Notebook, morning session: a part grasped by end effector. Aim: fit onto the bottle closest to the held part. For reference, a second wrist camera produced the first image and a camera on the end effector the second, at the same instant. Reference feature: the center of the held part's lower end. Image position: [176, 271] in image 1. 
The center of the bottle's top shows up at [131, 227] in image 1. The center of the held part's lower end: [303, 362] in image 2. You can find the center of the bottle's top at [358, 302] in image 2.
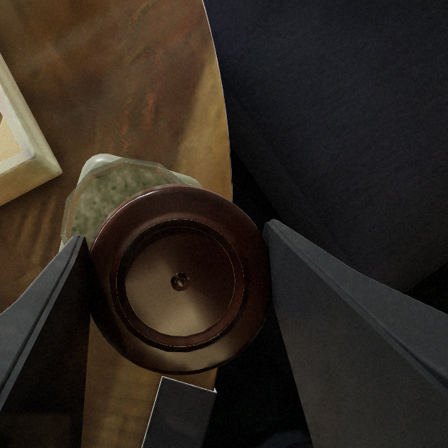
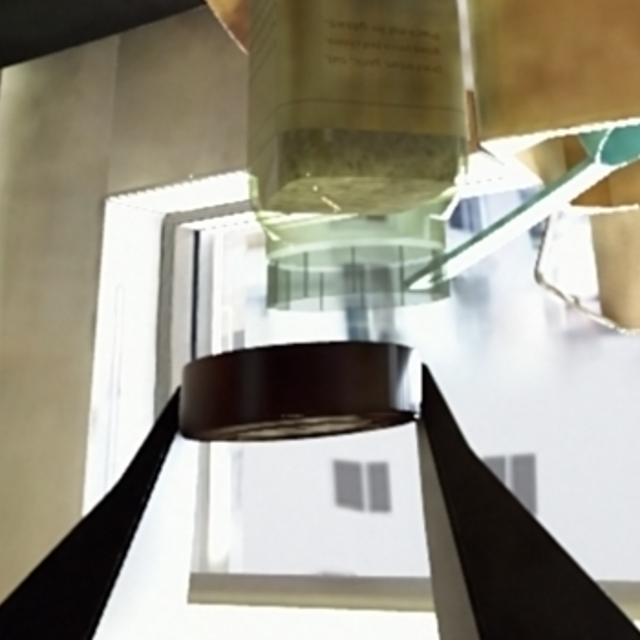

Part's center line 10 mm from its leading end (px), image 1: [179, 280]
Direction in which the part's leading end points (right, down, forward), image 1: [-0.05, -0.02, 1.00]
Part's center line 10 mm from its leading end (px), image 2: [303, 418]
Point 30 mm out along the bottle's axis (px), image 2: [363, 459]
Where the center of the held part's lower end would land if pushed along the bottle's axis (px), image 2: [302, 300]
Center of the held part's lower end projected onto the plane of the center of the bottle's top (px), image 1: [174, 267]

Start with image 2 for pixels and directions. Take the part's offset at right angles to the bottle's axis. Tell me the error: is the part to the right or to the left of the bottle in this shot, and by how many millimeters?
To the left, 11.4 millimeters

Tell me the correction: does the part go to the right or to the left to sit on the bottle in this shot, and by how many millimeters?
To the right, 11.4 millimeters

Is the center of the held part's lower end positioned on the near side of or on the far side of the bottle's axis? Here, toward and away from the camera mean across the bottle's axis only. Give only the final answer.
Near side

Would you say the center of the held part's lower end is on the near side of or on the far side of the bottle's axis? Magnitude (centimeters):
Near side, 1.17 cm

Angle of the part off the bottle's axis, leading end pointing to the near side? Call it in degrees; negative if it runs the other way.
-6.9

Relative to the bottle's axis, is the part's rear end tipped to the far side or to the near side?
Near side
